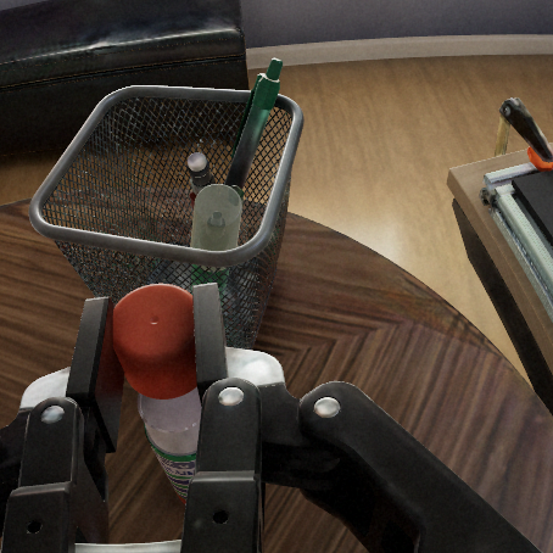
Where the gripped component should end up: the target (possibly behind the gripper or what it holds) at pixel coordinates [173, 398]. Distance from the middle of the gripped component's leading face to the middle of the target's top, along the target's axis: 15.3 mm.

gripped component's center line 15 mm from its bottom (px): (158, 333)
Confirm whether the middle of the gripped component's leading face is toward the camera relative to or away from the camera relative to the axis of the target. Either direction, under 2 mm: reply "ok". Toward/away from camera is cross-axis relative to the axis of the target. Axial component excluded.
away
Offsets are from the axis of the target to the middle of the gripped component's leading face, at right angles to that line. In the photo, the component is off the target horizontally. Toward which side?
The right side
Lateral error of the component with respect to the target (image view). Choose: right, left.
Right
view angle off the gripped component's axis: 31°
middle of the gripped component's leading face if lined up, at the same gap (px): (166, 376)
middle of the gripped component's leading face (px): (166, 359)
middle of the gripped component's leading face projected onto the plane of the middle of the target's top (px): (174, 382)
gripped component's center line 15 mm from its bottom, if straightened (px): (158, 333)
